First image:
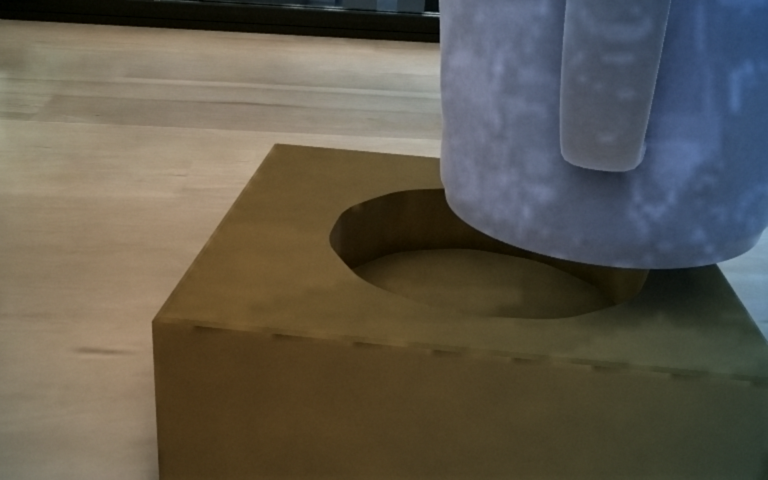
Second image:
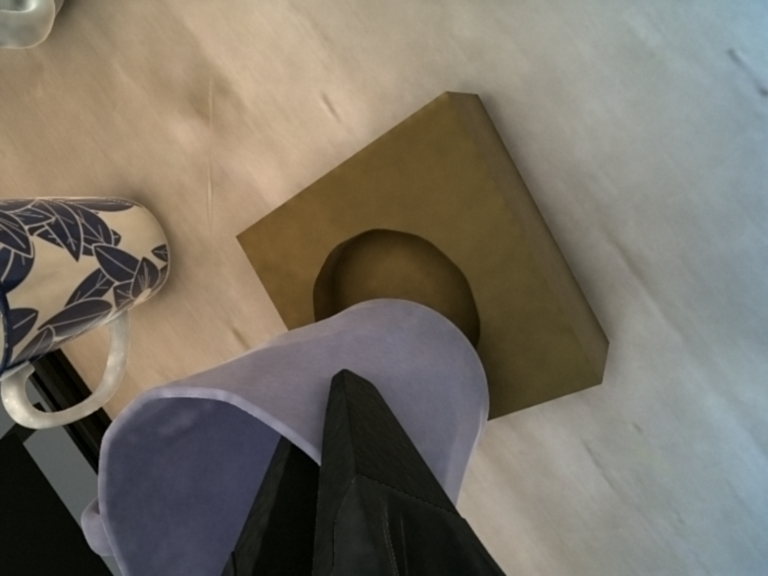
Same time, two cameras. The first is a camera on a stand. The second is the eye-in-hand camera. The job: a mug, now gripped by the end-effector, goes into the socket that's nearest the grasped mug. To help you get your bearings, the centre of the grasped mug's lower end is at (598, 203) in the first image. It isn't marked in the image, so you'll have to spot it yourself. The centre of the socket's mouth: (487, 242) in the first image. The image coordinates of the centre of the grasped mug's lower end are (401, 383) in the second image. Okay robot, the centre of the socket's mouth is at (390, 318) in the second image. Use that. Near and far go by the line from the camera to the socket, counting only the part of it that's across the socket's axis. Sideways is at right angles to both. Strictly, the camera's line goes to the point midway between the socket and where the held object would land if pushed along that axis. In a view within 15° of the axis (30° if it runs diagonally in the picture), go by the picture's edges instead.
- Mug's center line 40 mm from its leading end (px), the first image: (625, 19)
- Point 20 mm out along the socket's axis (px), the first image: (497, 160)
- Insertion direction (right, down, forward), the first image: [-0.07, 0.92, 0.40]
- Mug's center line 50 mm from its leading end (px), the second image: (337, 448)
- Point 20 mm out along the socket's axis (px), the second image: (369, 336)
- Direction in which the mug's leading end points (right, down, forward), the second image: [0.43, -0.25, 0.87]
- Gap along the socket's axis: 12.8 mm
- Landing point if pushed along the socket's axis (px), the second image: (414, 370)
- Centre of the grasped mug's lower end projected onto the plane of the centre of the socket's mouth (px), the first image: (588, 255)
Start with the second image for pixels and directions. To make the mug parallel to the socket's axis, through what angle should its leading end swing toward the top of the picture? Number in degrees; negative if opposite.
+1
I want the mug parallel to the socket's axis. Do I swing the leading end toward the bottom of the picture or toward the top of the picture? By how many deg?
Up, 1°
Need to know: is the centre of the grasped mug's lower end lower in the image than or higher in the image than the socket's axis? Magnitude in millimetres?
Lower, 21.5 mm
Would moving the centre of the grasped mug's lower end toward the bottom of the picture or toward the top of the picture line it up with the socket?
Up
